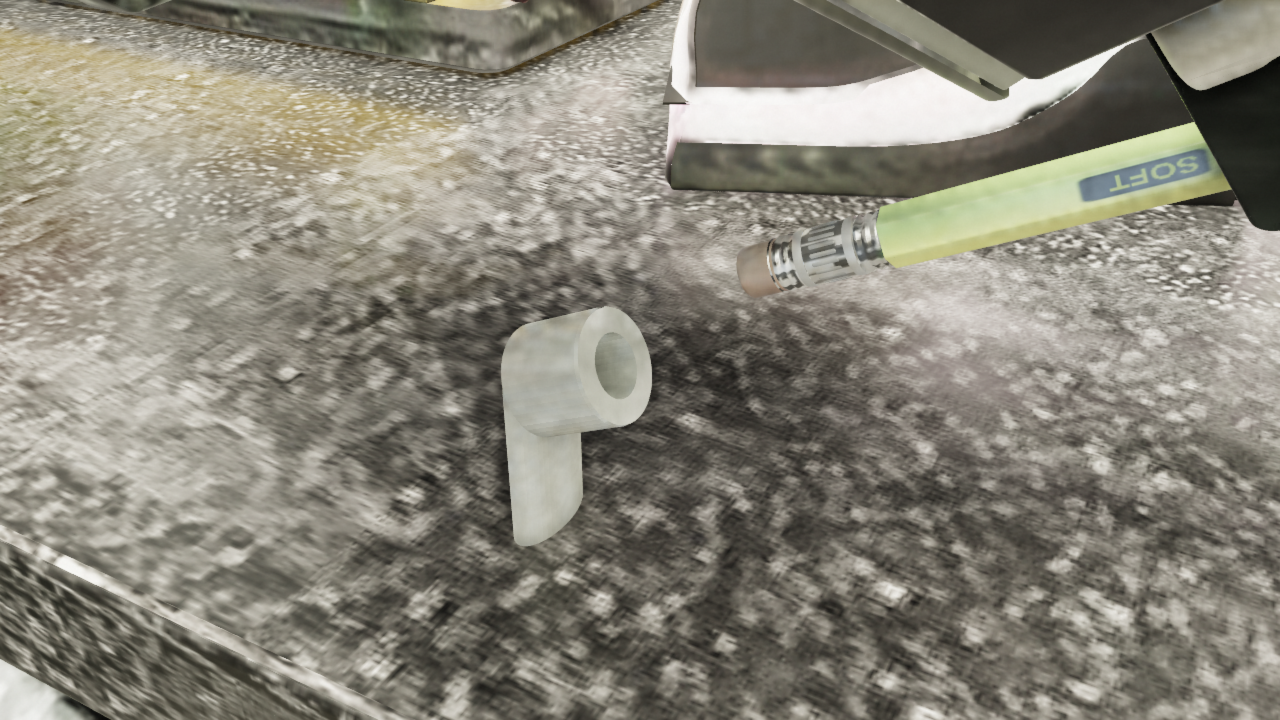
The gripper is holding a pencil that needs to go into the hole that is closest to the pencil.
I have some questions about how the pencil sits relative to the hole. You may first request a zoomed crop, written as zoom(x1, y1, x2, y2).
zoom(480, 20, 990, 530)
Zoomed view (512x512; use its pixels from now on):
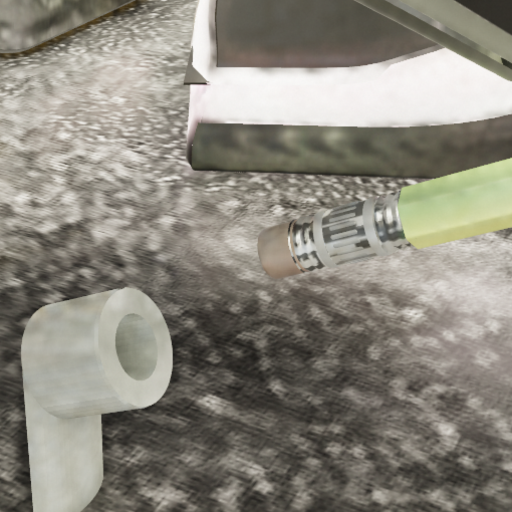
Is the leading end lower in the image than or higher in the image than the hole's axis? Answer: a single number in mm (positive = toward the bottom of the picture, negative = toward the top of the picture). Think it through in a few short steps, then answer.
Leading end at (268, 254), hole at (137, 347)
Gap along the axis ≈ 23.9 mm
Pushed straight in, it lands at (125, 287)
Its miss has a component of 60.7 px toward the top of the picture
Scale that way ≈ 7.01 px/mm
Offset = 60.7 / 7.01 = 8.7 mm
Final answer: -8.7
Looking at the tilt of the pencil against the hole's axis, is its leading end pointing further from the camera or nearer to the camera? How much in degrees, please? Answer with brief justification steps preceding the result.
If it were straight, the pencil would be seen about 61° from end-on
It's seen about 64° from end-on
Its tail end leans 64 - 61 = 3° further from the camera, so its leading end points nearer to the camera
Final answer: 3 deg nearer
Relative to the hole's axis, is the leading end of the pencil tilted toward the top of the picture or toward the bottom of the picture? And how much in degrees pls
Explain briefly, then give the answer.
Leading end at (268, 254)
30 mm back along its center line: (497, 196)
If it were straight, that would be at (494, 202)
The difference has a component of 5.3 px toward the top of the picture
At about 8.77 px/mm, that's 5.3 / 8.77 = 0.6 mm
Its tail end leans asin(0.6 / 30) = 1° that way, so its leading end points toward the bottom of the picture
Final answer: 1 deg down
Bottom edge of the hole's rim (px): (144, 380)
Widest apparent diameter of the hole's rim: 68 px
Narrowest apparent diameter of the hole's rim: 41 px
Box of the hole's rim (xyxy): [115, 313, 157, 380]
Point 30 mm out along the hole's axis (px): (322, 312)
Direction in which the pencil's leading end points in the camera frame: [-0.82, 0.18, 0.55]
